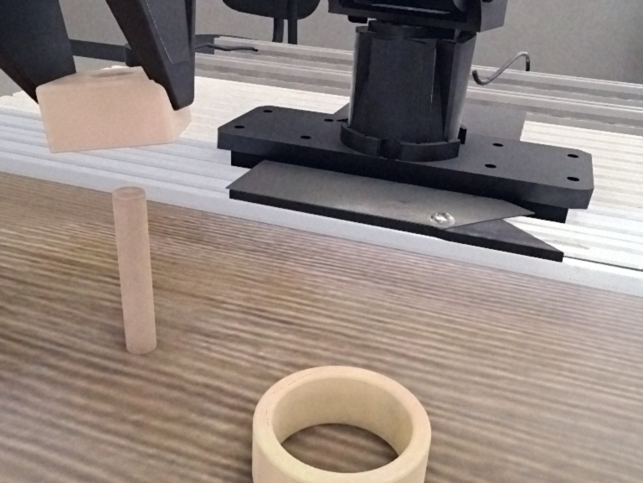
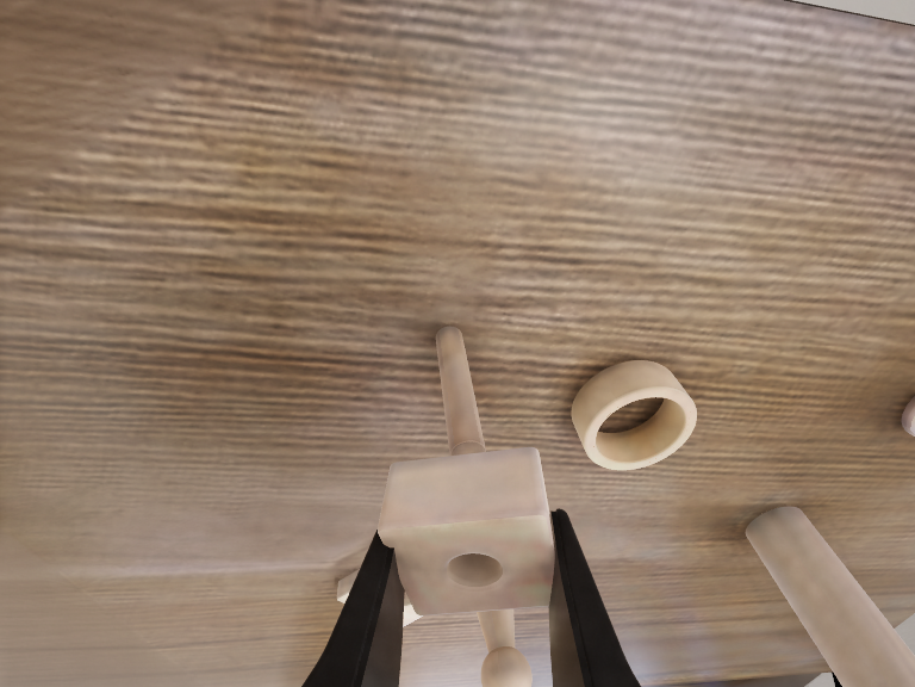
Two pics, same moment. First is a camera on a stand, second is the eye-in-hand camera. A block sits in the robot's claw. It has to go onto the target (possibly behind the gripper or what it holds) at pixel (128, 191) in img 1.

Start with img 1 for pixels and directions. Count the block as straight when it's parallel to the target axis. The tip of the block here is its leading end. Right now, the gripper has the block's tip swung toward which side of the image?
Right
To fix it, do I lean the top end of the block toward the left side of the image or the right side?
Right side
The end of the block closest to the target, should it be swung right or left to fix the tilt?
It should be swung left.
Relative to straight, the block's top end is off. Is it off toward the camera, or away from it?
away
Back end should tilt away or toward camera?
toward
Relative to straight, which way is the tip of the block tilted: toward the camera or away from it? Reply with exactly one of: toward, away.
toward
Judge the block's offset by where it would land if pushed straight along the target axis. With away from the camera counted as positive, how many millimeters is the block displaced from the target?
2 mm
